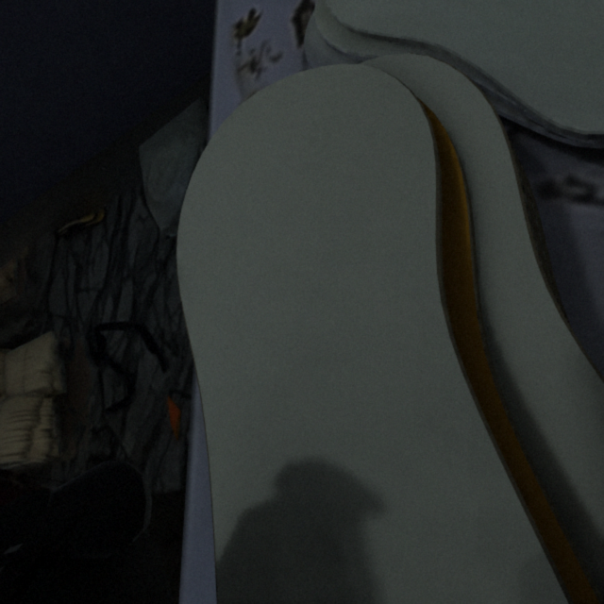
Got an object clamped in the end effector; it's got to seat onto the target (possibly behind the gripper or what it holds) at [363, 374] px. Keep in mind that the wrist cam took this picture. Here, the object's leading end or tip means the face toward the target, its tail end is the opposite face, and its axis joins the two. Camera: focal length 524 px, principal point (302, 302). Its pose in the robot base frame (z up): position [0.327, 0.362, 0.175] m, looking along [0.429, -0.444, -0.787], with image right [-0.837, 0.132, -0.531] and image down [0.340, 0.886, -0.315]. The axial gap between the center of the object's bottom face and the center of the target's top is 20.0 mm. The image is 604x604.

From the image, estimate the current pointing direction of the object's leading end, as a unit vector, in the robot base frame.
[0.17, 0.17, -0.97]
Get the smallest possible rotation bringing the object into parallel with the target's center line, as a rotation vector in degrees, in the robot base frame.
[-10, 10, 0]
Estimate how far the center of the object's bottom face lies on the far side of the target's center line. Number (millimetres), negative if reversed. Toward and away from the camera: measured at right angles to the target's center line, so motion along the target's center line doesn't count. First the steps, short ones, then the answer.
Leading end at (313, 336), target at (363, 374)
Gap along the axis ≈ 20.0 mm
Pushed straight on, it lands at (353, 357)
Its miss has a component of 16.1 px to the far side
Scale that way ≈ 3.49 px/mm
Offset = 16.1 / 3.49 = 4.6 mm
Answer: 4.6
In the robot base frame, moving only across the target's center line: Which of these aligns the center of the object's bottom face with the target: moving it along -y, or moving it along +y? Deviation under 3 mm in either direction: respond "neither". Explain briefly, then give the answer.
Move toward the bottom of the picture ≈ 3.0 mm, along [0.65, 0.76, 0.00]
Move to the far side ≈ -4.6 mm, along [0.76, -0.65, 0.00]
y: 3.0 × 0.76 + -4.6 × -0.65 = 5.3 mm
Answer: +y
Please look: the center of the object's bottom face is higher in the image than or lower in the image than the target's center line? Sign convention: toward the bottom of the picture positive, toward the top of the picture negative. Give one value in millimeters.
-3.0
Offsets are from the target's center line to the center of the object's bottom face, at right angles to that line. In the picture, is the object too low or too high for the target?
It's too high in the picture.
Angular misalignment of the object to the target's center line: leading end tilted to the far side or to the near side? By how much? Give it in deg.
Far side, 1 degree
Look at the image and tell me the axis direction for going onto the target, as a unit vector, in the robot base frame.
[0.00, 0.00, -1.00]
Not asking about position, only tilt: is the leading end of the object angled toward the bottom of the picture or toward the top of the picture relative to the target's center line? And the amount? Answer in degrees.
Down, 14 degrees
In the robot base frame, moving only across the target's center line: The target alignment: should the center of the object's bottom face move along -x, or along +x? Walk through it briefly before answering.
Move toward the bottom of the picture ≈ 3.0 mm, along [0.65, 0.76, 0.00]
Move to the far side ≈ -4.6 mm, along [0.76, -0.65, 0.00]
x: 3.0 × 0.65 + -4.6 × 0.76 = -1.5 mm
Answer: -x
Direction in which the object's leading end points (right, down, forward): [0.39, 0.51, 0.76]
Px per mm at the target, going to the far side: 3.6
